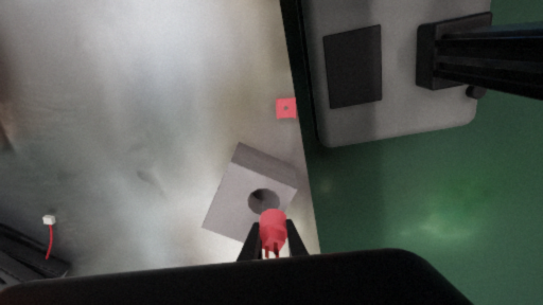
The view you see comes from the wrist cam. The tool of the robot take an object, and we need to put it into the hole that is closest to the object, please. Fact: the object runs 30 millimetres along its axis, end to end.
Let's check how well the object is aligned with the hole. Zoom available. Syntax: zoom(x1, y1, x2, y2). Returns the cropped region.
zoom(240, 150, 370, 280)
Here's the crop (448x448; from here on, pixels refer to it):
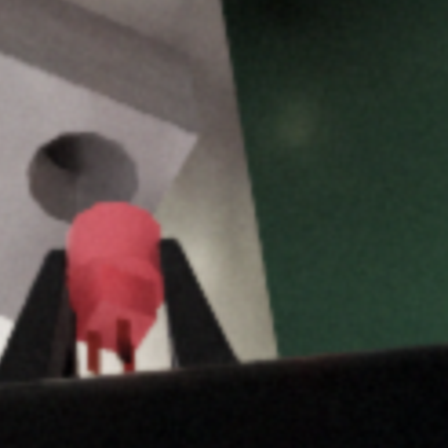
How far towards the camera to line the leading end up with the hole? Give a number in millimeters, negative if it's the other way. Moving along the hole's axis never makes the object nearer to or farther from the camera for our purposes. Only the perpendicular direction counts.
3
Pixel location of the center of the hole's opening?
(82,180)
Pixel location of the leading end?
(114,235)
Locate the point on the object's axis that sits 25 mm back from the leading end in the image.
(116,347)
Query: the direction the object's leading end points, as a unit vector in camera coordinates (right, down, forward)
[-0.01, -0.46, 0.89]
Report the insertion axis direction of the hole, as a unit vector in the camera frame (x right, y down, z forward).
[0.02, -0.40, 0.92]
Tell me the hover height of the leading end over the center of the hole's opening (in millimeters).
12 mm
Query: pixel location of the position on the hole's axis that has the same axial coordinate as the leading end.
(79,220)
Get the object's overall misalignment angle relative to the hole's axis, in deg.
4.3 deg
